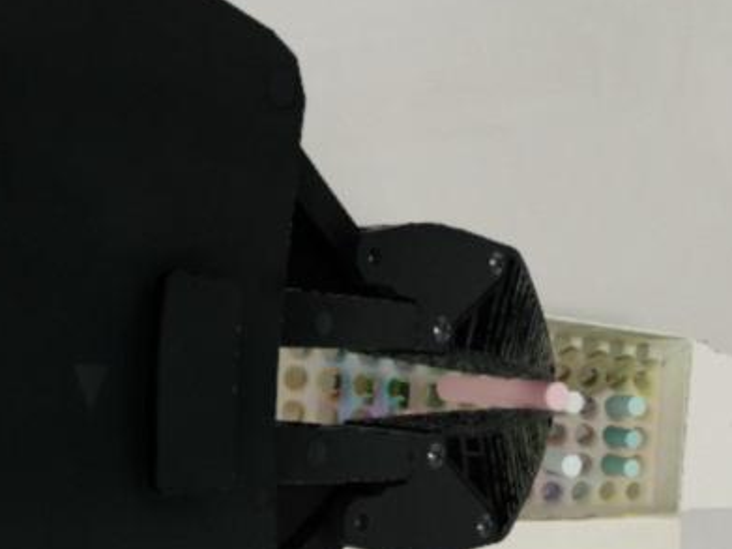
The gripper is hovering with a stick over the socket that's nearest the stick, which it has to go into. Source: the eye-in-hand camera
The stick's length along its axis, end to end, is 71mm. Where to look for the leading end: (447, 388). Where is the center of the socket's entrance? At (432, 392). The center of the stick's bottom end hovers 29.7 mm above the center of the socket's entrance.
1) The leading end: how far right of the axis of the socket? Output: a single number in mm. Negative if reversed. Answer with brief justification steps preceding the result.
Leading end at (447, 388), socket at (432, 392)
Gap along the axis ≈ 29.7 mm
Pushed straight in, it lands at (427, 386)
Its miss has a component of 5.7 px left
Scale that way ≈ 2.44 px/mm
Offset = 5.7 / 2.44 = 2.3 mm
Answer: -2.3

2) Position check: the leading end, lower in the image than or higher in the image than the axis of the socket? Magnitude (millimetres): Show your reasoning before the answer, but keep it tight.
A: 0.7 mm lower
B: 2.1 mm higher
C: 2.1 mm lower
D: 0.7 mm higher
Leading end at (447, 388), socket at (432, 392)
Gap along the axis ≈ 29.7 mm
Pushed straight in, it lands at (427, 386)
Its miss has a component of 5.5 px up in the image
Scale that way ≈ 2.66 px/mm
Offset = 5.5 / 2.66 = 2.1 mm
Answer: B

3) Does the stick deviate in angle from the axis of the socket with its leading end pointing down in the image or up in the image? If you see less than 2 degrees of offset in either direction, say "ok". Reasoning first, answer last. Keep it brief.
Leading end at (447, 388)
50 mm back along its center line: (519, 393)
If it were straight, that would be at (494, 393)
The difference has a component of 1.0 px down in the image
At about 3.53 px/mm, that's 1.0 / 3.53 = 0.3 mm
Its back end leans asin(0.3 / 50) = 0° that way
Answer: ok
